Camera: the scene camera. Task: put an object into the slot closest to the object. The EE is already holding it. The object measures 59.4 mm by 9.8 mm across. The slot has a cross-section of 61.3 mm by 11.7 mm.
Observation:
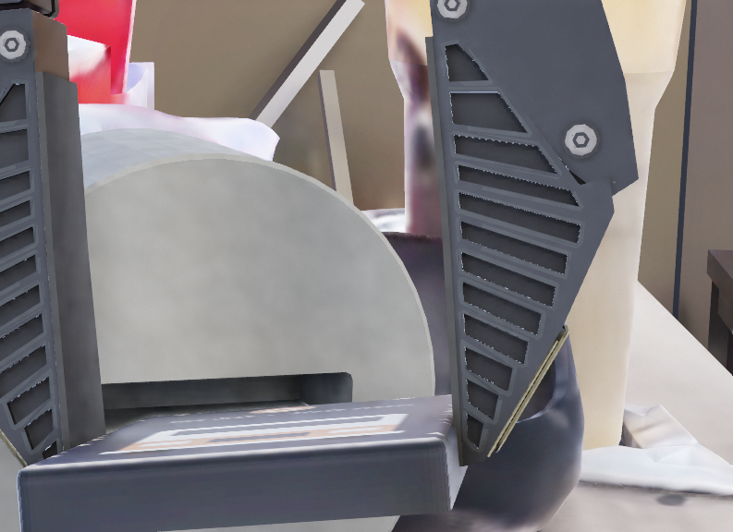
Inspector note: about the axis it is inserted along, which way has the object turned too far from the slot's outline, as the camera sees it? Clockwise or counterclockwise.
counterclockwise
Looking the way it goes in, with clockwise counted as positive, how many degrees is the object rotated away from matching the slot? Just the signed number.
-6
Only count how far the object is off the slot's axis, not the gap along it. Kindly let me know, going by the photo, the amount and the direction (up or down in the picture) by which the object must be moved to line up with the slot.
Down, 1 mm
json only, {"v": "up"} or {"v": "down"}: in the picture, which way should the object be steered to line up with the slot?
{"v": "down"}
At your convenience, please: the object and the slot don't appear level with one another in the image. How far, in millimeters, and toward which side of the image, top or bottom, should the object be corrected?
Toward the bottom, 1 mm
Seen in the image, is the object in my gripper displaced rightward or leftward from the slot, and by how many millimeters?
Rightward, 11 mm
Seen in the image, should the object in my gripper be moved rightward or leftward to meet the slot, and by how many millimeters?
Leftward, 11 mm
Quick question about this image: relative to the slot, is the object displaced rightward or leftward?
It's displaced rightward.
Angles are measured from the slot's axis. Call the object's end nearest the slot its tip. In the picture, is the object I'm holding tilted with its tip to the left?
No
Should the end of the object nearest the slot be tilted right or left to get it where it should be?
left
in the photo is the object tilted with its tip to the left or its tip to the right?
right
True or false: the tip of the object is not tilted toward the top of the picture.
True
